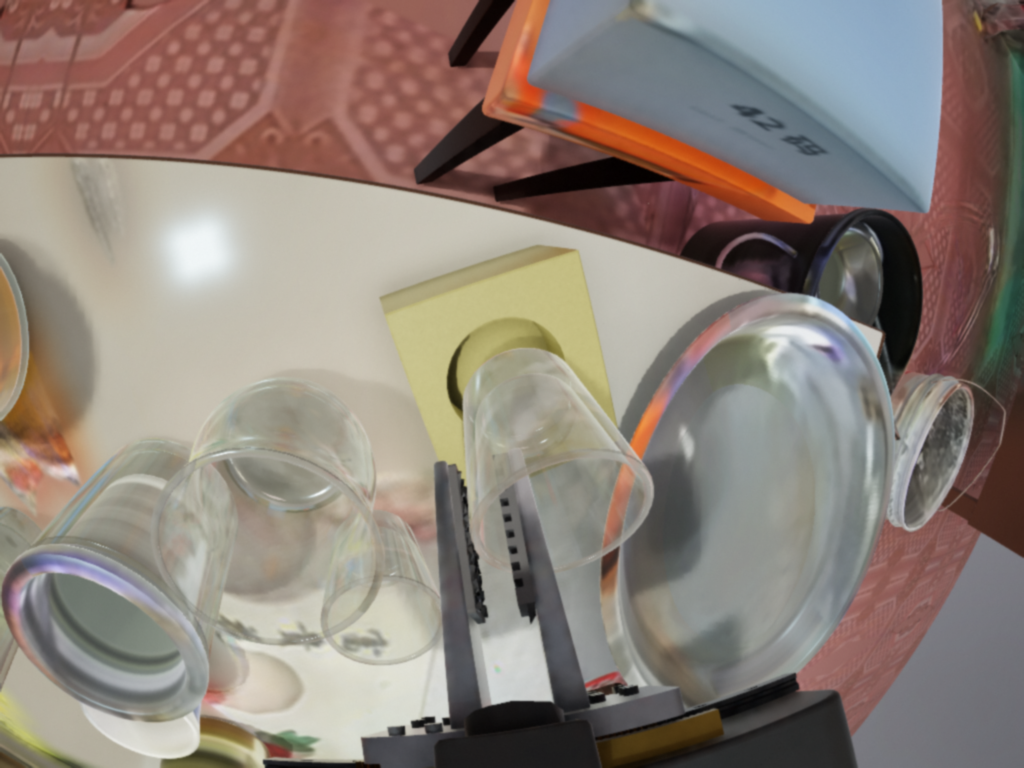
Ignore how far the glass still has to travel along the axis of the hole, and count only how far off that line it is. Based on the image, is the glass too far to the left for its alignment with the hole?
No

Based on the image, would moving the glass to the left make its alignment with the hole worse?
No

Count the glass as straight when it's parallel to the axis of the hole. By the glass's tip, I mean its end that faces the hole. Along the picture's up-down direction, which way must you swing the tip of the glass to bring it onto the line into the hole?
Downward

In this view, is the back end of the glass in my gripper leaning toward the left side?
Yes

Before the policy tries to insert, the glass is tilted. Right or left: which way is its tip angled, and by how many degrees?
Right, 4 degrees

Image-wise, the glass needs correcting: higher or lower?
Higher
